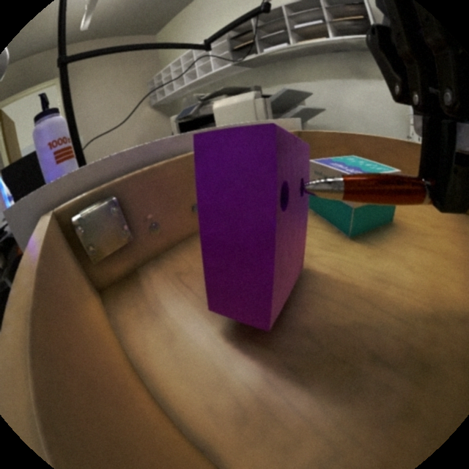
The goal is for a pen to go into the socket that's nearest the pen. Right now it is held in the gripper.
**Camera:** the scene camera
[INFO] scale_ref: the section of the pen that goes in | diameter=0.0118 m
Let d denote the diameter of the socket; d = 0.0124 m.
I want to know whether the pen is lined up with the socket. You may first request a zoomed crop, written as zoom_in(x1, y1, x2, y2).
zoom_in(260, 80, 440, 260)
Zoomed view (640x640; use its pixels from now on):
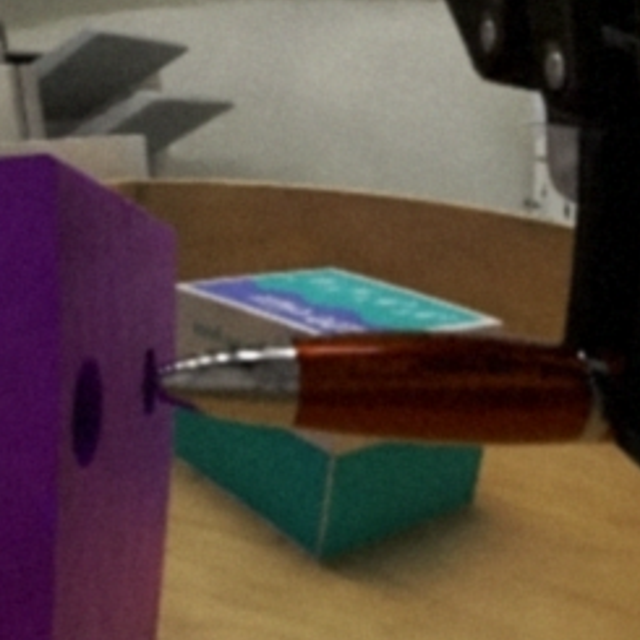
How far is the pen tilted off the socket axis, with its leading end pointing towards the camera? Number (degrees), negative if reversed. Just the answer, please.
+13
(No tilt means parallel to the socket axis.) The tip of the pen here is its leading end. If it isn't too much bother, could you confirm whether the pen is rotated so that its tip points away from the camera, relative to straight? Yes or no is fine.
No
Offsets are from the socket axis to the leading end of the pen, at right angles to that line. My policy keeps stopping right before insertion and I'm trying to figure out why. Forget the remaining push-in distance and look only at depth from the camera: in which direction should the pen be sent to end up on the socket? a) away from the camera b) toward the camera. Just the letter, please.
b
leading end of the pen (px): (156, 383)
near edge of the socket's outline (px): (71, 413)
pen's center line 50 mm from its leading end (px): (547, 395)
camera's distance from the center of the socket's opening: 8.1 cm
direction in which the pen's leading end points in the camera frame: [-0.96, 0.00, 0.29]
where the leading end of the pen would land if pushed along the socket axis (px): (95, 379)
